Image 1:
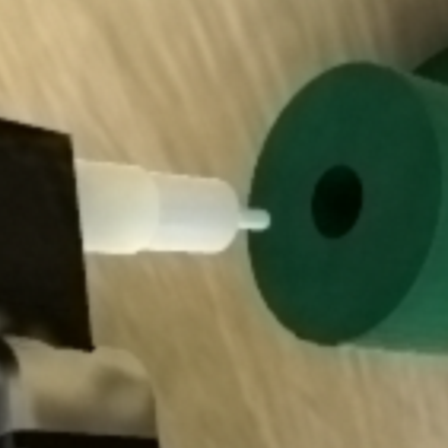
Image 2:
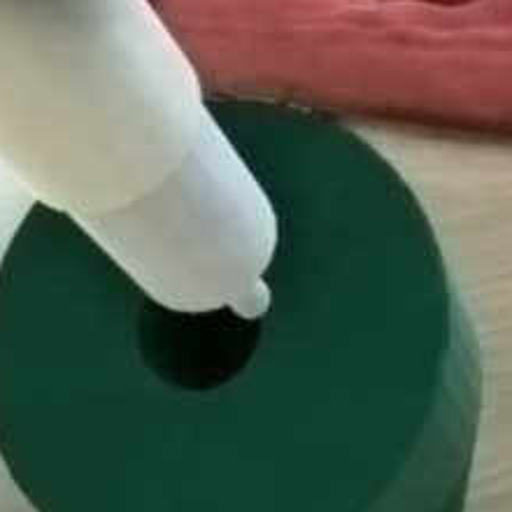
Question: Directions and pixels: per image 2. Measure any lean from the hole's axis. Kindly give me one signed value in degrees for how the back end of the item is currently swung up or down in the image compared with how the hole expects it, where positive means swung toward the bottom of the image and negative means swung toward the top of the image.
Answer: -8°
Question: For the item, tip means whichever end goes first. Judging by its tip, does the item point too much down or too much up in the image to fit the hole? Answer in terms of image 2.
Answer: down
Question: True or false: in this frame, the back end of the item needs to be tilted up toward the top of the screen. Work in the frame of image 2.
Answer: False
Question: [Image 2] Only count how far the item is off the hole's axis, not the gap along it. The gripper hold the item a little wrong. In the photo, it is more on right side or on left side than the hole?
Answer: Right side
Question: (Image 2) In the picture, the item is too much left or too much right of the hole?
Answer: Too much right
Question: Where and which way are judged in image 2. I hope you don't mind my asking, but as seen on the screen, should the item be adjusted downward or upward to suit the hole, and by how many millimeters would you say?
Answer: Upward, 1.5 mm
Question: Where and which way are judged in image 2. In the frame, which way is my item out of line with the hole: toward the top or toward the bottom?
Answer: bottom
